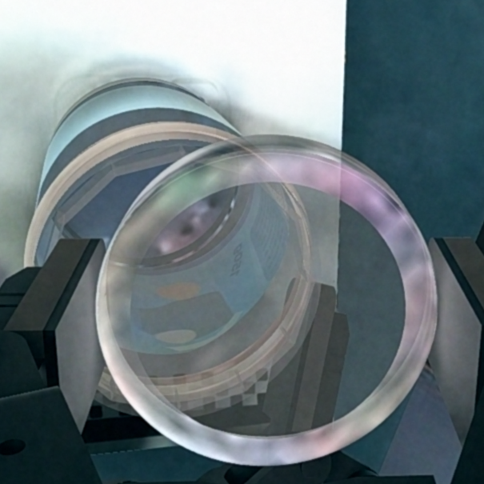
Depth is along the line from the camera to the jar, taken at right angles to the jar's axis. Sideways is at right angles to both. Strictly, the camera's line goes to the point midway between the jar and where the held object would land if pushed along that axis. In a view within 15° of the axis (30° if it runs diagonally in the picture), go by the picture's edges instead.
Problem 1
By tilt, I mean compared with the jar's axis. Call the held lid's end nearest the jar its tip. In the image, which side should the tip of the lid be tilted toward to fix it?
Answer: Left
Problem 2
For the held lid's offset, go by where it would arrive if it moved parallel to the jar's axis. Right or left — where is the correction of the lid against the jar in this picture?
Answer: Left
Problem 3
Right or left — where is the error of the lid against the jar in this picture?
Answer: Right
